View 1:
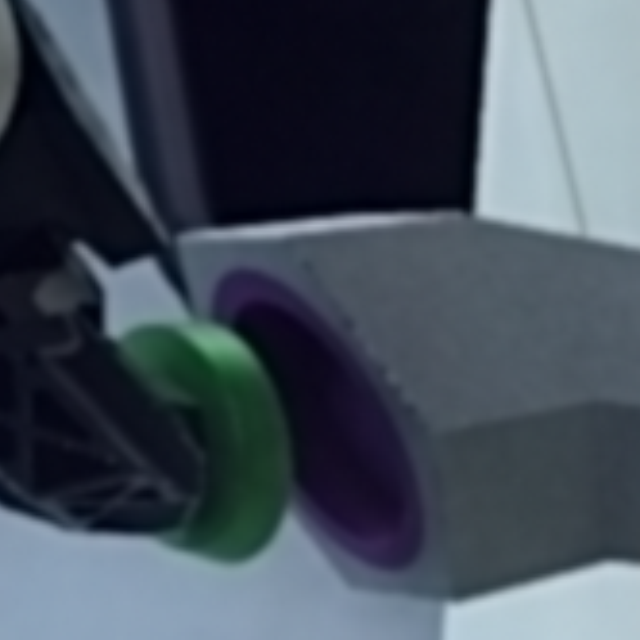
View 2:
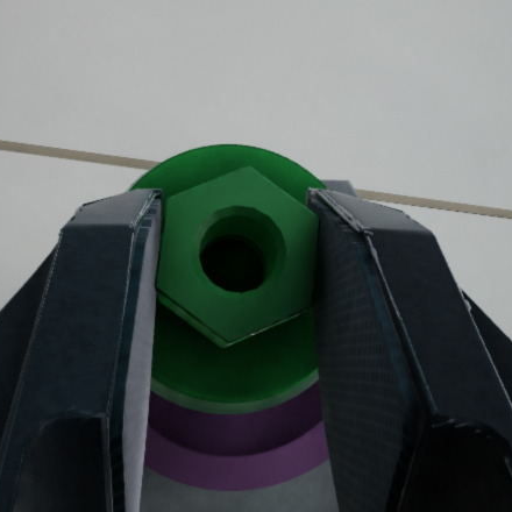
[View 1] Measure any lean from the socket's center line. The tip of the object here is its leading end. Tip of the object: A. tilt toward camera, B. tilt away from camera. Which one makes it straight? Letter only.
A
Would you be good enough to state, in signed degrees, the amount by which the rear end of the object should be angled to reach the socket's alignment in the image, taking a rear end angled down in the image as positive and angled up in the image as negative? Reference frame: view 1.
+19°
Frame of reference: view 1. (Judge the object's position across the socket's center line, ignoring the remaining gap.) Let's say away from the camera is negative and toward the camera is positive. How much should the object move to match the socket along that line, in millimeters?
+2.5 mm
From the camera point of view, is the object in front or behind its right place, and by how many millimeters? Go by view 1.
Behind, 2.5 mm
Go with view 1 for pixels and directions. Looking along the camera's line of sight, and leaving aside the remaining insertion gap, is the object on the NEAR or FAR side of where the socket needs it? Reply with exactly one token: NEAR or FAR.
FAR
